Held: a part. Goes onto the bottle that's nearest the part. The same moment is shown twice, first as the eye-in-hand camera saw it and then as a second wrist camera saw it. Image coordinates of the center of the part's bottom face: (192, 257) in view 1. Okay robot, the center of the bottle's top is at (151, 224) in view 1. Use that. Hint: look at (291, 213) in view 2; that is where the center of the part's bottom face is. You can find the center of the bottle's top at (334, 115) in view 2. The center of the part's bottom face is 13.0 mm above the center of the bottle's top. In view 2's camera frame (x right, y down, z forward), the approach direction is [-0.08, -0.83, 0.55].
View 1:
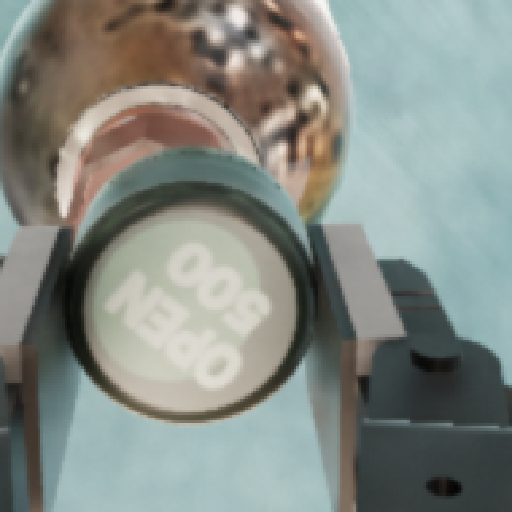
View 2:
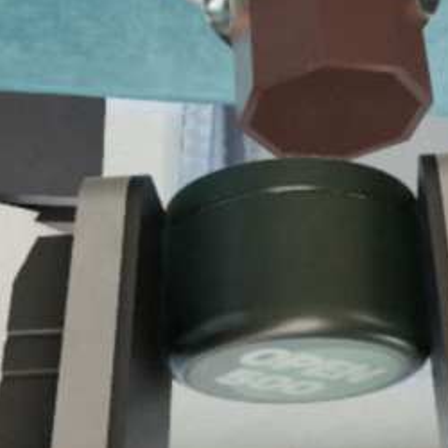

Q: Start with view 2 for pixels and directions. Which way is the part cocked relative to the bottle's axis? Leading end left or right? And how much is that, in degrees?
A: right, 1.4 degrees

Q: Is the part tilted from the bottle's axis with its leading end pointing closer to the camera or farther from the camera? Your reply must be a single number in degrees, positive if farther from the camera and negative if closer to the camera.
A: -2.1

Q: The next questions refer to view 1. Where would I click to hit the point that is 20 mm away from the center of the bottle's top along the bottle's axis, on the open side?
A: (141, 278)

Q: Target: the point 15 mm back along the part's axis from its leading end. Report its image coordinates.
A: (191, 298)

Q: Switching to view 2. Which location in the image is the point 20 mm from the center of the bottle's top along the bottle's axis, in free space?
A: (348, 264)

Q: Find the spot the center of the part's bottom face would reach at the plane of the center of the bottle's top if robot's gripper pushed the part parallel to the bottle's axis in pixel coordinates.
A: (285, 119)

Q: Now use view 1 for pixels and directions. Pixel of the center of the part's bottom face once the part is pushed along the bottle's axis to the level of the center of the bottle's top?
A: (195, 223)
